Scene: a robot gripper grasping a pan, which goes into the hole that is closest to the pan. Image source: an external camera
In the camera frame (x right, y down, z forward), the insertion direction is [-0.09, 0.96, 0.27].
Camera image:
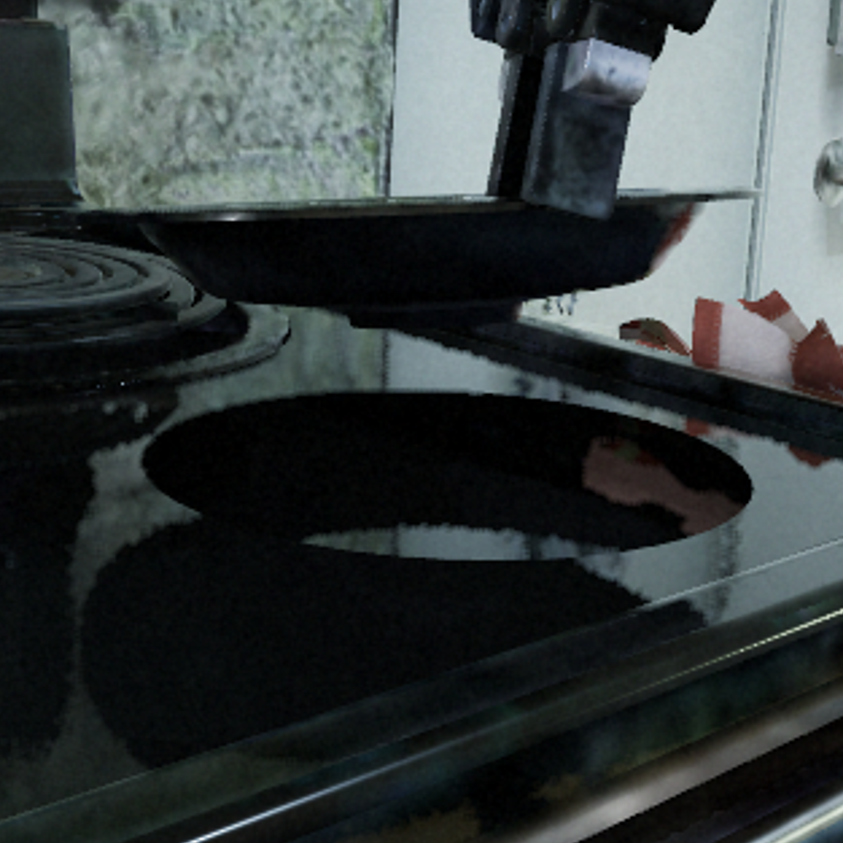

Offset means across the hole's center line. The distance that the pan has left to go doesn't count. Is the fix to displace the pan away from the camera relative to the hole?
No

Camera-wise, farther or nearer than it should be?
Farther

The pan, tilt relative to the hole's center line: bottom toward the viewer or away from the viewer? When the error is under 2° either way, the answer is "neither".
Toward

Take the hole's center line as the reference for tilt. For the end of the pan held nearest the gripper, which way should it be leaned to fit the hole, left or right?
right

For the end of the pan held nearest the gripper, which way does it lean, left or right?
left

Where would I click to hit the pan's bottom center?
[436, 321]

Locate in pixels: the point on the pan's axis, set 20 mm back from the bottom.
[432, 250]

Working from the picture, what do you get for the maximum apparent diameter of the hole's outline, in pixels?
611

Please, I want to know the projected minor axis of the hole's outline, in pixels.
165

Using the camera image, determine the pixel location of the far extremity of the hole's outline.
[456, 394]

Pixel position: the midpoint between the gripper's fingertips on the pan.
[547, 211]

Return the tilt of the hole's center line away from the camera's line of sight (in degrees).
74.4

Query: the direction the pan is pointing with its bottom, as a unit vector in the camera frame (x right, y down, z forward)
[0.03, 0.98, 0.18]

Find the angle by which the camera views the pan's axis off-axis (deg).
85.6

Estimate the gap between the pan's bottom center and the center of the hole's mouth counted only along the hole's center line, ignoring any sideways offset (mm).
39.1

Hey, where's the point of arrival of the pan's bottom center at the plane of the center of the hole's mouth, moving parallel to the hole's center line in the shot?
[430, 453]

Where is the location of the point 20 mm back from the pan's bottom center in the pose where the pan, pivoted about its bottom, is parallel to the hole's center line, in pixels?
[439, 251]
